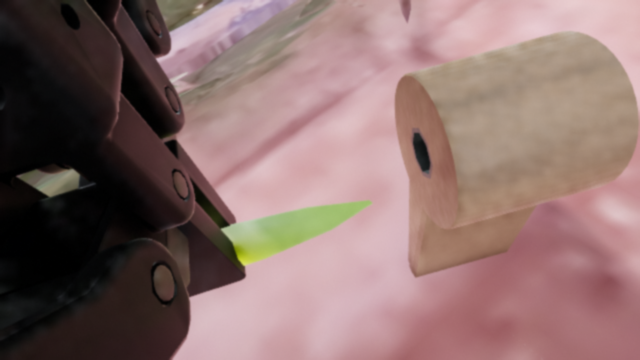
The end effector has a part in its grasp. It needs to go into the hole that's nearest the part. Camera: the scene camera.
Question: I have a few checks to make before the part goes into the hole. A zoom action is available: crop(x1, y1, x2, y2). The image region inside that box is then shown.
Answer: crop(170, 30, 440, 300)
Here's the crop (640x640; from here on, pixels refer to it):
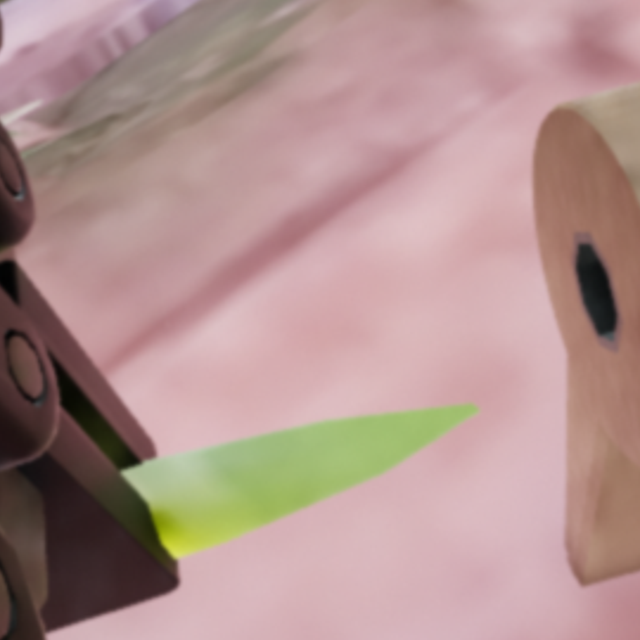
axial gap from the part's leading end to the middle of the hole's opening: 17 mm
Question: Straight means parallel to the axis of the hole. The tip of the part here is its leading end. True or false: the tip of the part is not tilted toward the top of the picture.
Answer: False
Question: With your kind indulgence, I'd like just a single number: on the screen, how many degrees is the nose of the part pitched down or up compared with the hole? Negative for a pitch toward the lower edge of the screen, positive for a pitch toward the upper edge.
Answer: +2°
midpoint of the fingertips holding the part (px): [85, 541]
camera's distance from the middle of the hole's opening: 10.4 cm
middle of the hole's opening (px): [595, 292]
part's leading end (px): [479, 407]
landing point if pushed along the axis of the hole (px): [622, 367]
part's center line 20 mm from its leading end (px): [309, 460]
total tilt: 2°
